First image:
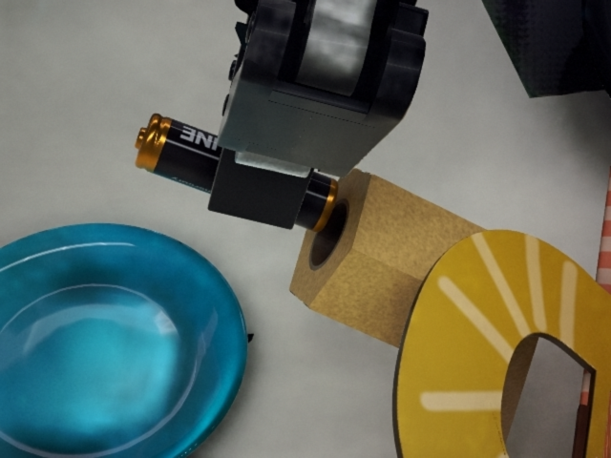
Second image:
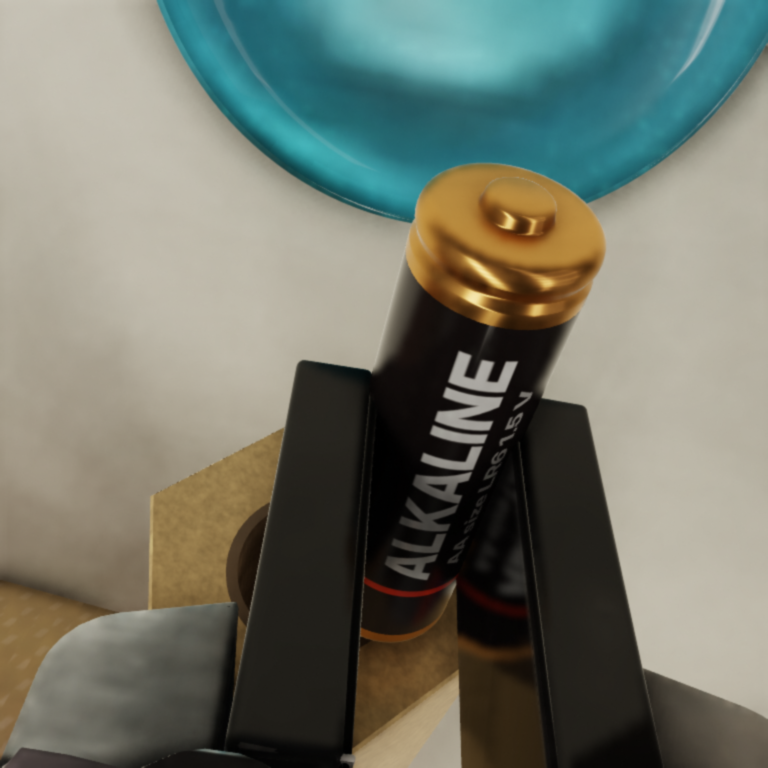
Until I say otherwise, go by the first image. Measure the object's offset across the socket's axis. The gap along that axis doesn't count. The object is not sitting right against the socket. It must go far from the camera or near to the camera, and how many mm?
Near to the camera, by 4.2 mm.
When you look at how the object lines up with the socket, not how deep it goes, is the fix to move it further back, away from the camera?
No
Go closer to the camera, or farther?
Closer.
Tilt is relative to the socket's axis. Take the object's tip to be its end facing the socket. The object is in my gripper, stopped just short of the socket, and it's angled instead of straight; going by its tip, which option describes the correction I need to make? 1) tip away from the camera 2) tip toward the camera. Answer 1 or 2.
1
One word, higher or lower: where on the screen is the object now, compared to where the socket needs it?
higher
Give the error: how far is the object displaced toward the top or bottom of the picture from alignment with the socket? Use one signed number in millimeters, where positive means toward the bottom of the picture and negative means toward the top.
-6.1 mm
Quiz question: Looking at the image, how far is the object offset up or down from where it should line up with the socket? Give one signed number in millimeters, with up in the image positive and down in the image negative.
+6.1 mm
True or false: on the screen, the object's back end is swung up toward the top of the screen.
False
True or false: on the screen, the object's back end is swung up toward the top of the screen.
False
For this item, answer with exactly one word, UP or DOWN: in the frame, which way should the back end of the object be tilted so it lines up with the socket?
UP
